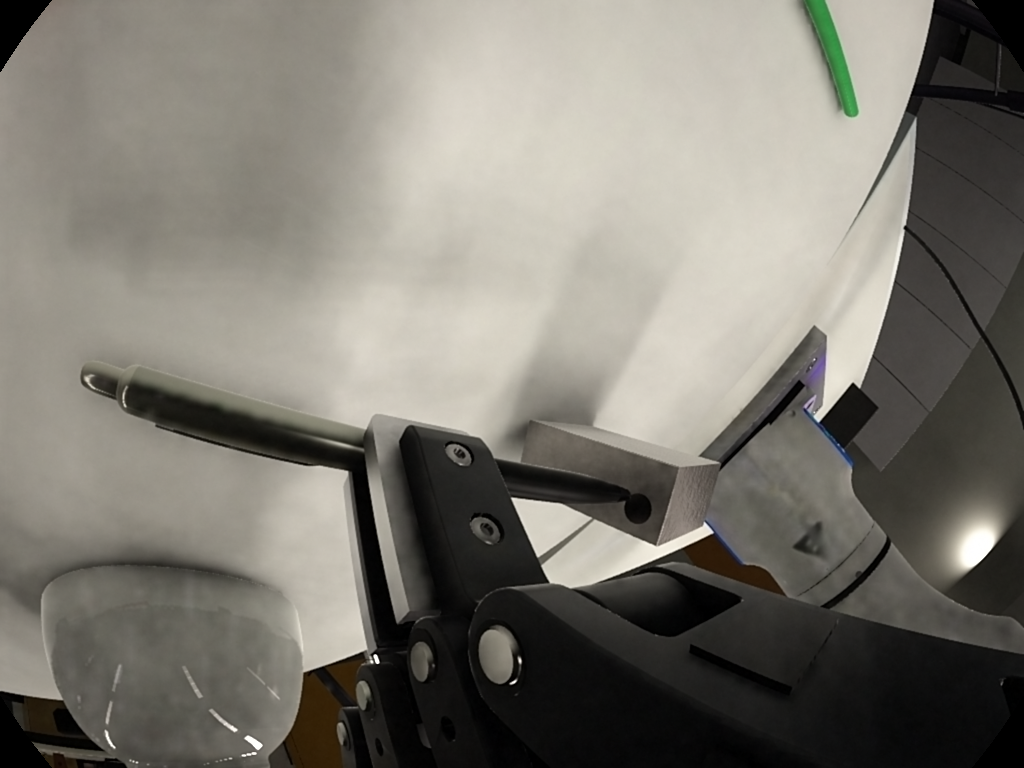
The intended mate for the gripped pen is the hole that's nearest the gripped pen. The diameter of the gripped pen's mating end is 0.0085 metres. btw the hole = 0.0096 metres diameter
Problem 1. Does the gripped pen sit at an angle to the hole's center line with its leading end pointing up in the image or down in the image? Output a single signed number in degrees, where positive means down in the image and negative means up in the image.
10
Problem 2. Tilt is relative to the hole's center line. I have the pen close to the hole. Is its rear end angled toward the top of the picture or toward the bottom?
Top
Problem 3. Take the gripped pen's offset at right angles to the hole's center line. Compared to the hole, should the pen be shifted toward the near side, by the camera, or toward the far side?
Toward the near side, 2 mm.
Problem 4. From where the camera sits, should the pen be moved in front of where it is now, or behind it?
in front
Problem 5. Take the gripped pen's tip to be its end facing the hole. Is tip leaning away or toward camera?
toward
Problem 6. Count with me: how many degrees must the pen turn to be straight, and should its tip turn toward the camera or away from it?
6 degrees, away from the camera.
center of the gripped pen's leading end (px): [626, 495]
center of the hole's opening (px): [637, 508]
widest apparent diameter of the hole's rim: 31 px
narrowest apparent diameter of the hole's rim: 27 px
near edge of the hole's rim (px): [651, 506]
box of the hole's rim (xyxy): [624, 493, 651, 524]
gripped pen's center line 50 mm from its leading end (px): [486, 475]
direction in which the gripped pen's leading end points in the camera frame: [0.80, 0.26, 0.54]
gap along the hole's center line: 3 mm
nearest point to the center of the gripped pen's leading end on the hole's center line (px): [633, 509]
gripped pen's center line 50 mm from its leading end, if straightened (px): [503, 511]
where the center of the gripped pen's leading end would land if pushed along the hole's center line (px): [630, 494]
